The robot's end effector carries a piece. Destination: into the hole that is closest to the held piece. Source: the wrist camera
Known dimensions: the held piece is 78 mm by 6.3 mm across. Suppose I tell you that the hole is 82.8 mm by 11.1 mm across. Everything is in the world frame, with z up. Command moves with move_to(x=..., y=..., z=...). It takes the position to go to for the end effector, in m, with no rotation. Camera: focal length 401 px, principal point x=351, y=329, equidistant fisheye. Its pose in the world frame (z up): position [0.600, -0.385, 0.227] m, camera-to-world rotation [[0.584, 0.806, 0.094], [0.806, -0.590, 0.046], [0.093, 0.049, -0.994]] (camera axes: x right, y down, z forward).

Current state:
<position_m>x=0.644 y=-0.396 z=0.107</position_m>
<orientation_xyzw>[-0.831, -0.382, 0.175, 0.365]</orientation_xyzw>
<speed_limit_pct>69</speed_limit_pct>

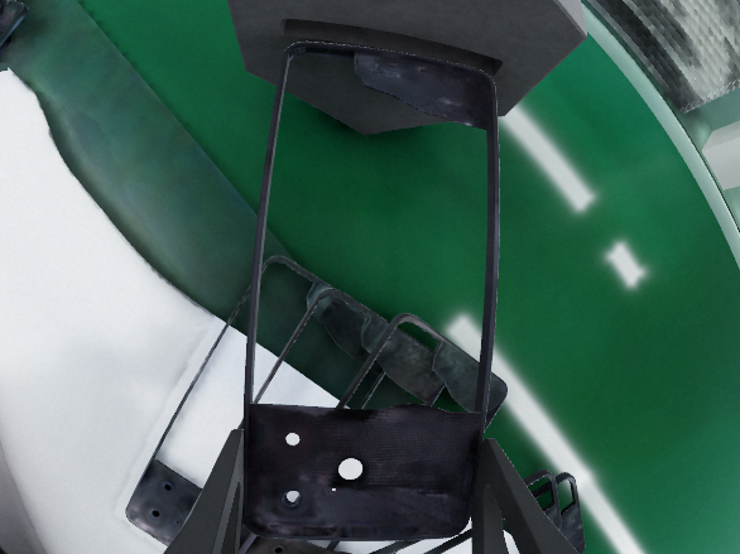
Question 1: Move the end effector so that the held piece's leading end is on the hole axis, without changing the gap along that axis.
move_to(x=0.644, y=-0.396, z=0.109)
